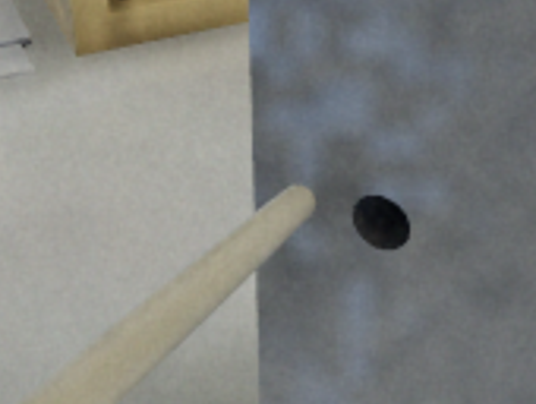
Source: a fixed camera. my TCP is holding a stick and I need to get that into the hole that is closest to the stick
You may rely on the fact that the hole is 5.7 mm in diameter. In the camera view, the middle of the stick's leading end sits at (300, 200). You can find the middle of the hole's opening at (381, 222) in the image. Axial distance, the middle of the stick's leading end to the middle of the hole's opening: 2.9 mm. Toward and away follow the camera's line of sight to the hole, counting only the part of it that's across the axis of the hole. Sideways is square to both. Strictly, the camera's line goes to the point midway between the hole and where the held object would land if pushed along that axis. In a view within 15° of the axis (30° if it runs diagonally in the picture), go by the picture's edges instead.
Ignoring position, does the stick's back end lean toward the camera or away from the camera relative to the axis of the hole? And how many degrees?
Toward, 12 deg

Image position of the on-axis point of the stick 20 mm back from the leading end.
(209, 279)

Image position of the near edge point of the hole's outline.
(397, 204)

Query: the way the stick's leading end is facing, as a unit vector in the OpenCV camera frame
[0.43, -0.35, 0.83]

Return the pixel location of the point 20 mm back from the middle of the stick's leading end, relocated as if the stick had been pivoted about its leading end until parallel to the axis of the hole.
(192, 316)

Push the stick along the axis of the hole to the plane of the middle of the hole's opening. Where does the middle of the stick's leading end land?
(314, 185)
